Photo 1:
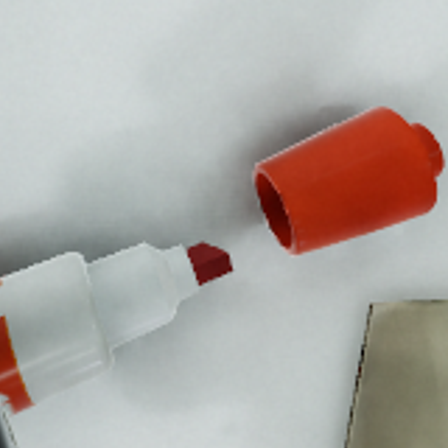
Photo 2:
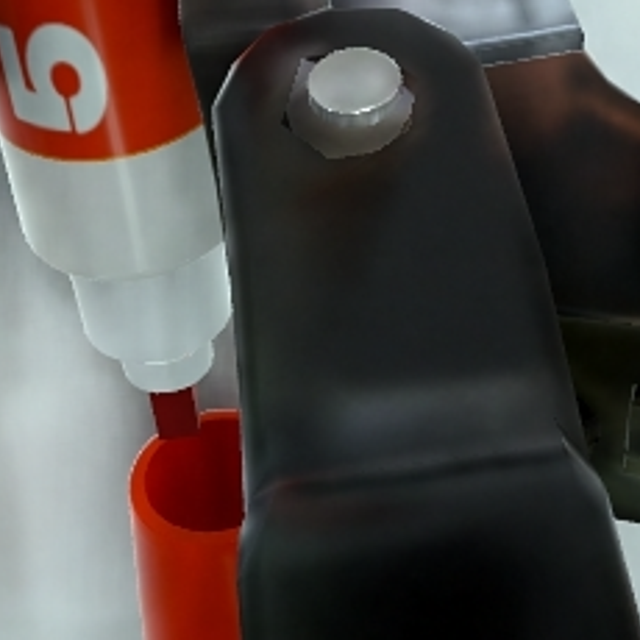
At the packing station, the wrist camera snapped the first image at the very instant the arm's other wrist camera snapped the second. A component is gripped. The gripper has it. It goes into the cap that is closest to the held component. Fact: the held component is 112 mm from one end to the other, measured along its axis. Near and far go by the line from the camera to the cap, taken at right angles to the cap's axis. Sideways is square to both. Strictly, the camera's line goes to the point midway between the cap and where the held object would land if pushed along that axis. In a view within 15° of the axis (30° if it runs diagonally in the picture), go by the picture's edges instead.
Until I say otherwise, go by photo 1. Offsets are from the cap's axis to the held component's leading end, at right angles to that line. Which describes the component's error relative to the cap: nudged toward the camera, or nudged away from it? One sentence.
It's nudged toward the camera.

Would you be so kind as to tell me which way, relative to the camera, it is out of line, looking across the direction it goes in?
Toward the camera
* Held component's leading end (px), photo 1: [227, 256]
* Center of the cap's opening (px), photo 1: [273, 209]
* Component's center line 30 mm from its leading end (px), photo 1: [26, 340]
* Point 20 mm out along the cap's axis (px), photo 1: [153, 258]
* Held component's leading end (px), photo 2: [179, 423]
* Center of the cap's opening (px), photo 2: [217, 473]
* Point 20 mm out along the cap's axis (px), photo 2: [182, 287]
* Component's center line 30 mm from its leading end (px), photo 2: [114, 104]
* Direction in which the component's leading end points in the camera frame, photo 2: [0.12, 0.86, 0.50]
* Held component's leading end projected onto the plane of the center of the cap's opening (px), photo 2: [197, 512]
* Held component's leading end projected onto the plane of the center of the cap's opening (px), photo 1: [287, 231]

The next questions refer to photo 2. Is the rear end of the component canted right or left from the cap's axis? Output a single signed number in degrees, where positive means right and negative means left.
0
